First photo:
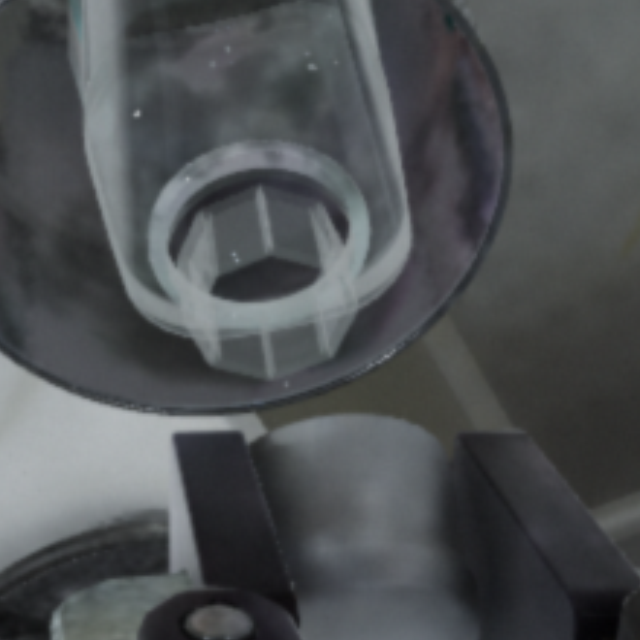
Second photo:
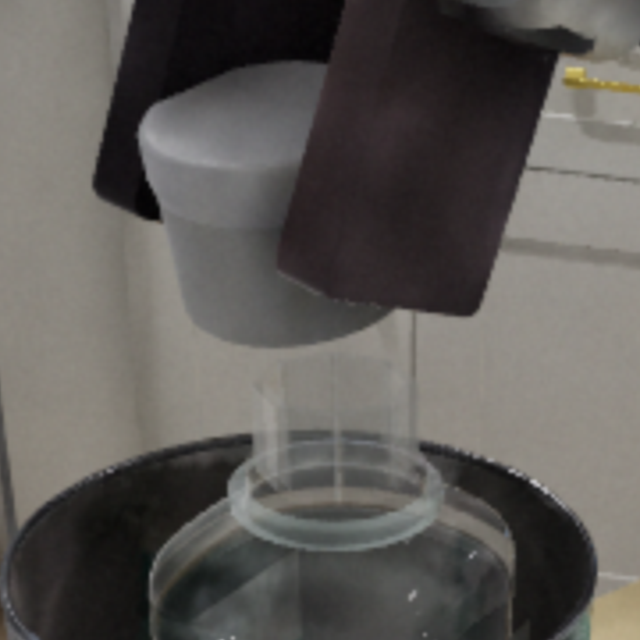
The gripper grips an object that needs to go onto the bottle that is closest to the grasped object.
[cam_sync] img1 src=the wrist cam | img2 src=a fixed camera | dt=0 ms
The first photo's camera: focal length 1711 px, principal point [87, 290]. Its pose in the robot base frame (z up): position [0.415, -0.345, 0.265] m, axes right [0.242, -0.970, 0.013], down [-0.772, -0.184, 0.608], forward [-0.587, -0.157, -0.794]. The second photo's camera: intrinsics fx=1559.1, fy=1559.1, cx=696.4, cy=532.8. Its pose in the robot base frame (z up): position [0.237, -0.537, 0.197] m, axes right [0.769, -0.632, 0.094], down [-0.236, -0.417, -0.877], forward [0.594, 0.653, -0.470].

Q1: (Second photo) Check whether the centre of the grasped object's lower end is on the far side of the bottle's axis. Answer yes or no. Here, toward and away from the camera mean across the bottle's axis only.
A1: No
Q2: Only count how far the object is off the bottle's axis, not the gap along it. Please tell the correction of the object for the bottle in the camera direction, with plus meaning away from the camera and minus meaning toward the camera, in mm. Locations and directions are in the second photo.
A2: +10.1 mm
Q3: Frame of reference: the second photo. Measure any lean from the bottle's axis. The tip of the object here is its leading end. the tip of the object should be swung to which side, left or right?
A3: left
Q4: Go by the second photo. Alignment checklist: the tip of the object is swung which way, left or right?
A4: right
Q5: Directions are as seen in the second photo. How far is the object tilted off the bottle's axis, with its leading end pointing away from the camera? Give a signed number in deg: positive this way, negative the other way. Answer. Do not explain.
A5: +10
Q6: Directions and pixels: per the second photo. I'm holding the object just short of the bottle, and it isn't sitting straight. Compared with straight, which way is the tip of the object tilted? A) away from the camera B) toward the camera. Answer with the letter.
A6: A
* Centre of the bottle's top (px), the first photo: [270, 315]
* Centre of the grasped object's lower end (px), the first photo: [333, 477]
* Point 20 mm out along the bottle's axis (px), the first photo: [291, 445]
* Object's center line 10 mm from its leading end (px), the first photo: [347, 565]
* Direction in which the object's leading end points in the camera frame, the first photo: [-0.05, -0.78, 0.63]
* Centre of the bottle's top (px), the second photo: [336, 382]
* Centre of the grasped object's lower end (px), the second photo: [301, 286]
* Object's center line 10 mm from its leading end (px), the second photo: [282, 197]
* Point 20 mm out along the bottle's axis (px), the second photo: [333, 207]
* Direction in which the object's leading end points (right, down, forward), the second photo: [0.02, 0.76, 0.65]
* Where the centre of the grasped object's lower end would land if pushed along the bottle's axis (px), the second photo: [305, 420]
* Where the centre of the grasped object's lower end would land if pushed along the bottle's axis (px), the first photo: [315, 381]
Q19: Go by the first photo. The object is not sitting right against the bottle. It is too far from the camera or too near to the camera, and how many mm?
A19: Too far from the camera, by 10.1 mm.
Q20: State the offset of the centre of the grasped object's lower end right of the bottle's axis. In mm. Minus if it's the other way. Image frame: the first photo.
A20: +3.5
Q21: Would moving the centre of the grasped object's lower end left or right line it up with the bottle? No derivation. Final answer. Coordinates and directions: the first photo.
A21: Left
